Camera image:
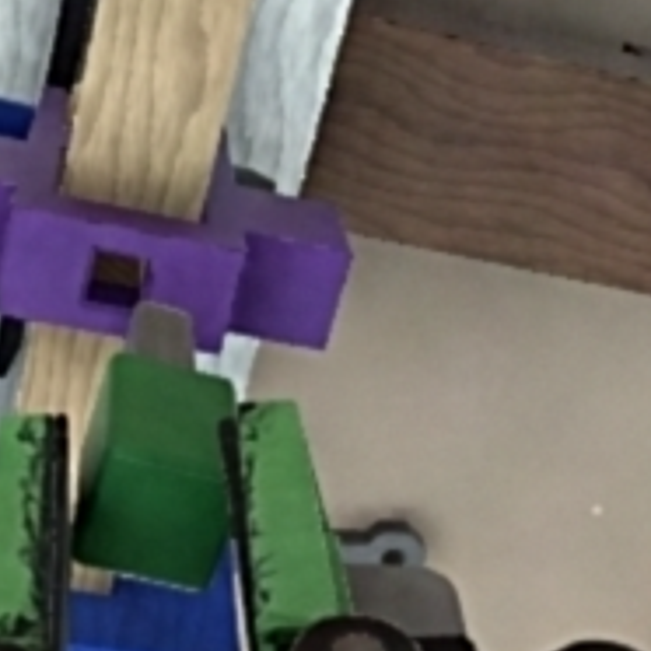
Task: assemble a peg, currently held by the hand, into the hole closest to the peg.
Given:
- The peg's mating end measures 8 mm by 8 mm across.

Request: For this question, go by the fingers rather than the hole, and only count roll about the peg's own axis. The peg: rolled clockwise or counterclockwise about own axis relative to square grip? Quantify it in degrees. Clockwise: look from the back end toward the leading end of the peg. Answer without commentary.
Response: clockwise, 17 deg
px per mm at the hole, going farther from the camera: 6.1
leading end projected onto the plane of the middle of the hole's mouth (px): (156, 272)
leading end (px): (156, 320)
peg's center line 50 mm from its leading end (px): (159, 515)

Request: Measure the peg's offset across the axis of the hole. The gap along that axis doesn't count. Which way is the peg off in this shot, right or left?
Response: It's off to the right.

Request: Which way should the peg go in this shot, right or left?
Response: It should go left.
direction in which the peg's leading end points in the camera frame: [-0.07, -0.38, 0.92]

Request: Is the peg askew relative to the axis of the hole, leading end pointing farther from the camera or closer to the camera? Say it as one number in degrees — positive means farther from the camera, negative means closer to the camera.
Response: 0
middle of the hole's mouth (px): (118, 282)

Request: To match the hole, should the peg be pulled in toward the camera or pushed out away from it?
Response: Pushed out

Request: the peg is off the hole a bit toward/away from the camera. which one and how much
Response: toward, 2 mm

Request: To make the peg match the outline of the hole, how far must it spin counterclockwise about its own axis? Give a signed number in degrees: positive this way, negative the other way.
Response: 4
